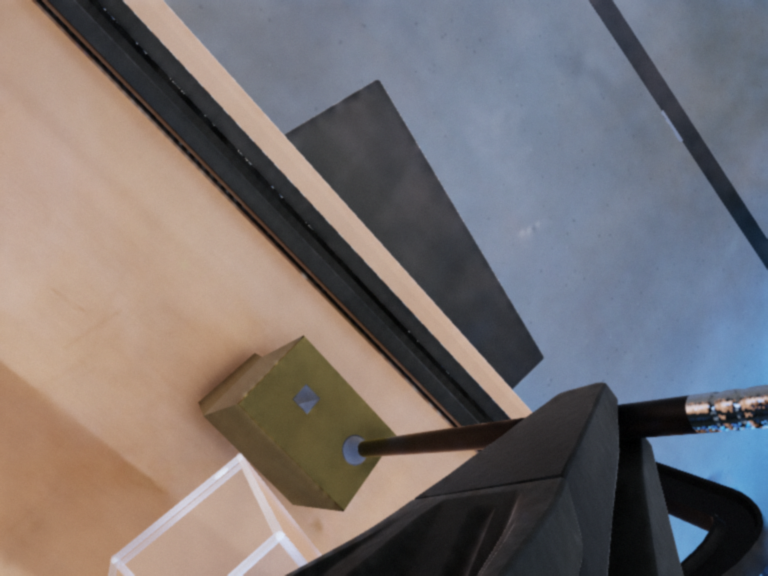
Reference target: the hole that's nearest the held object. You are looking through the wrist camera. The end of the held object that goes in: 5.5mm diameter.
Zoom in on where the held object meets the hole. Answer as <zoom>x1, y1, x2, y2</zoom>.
<zoom>310, 390, 410, 490</zoom>
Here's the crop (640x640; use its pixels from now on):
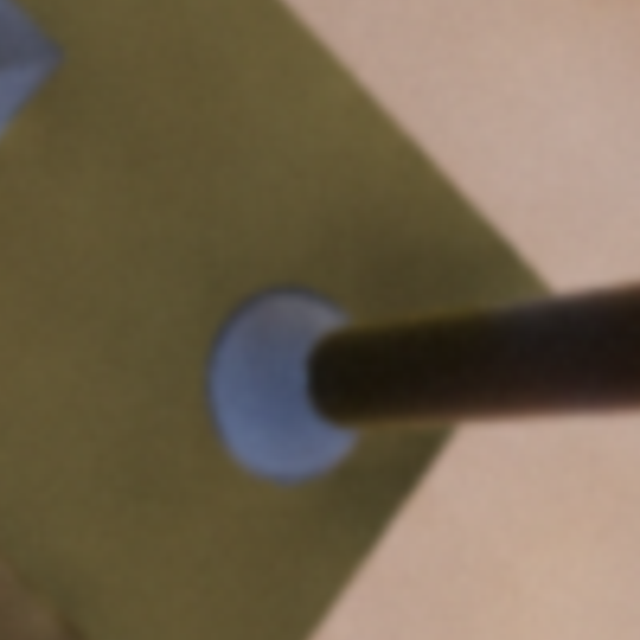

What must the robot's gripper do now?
Shift the held object 1.7 mm away from the camera. Then slide it straight in.
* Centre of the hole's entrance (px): [289, 384]
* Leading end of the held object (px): [336, 379]
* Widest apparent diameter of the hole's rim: 181 px
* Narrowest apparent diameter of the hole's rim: 151 px
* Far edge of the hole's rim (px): [364, 379]
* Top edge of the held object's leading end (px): [333, 327]
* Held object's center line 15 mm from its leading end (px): [502, 361]
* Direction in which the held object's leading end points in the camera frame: [-0.53, 0.30, 0.79]
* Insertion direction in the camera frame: [-0.53, 0.28, 0.80]
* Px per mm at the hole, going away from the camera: 17.2
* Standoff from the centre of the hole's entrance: 7.8 mm
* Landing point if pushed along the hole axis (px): [260, 384]
